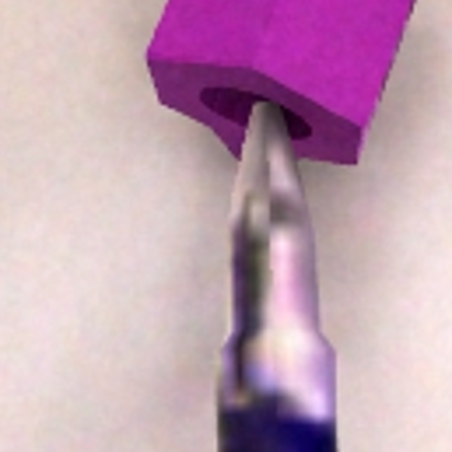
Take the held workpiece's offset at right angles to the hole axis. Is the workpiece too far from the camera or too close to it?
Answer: Too close to the camera, by 6.6 mm.
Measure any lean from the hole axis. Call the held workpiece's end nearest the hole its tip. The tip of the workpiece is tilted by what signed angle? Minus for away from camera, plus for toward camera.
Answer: -4°
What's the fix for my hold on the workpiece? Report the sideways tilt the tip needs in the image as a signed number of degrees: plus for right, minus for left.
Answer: 21°
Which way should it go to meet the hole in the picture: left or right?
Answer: Left
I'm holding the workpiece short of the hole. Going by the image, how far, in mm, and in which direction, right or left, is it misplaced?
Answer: 0.8 mm, right
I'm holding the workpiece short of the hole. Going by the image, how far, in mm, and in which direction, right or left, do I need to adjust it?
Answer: 0.8 mm, left
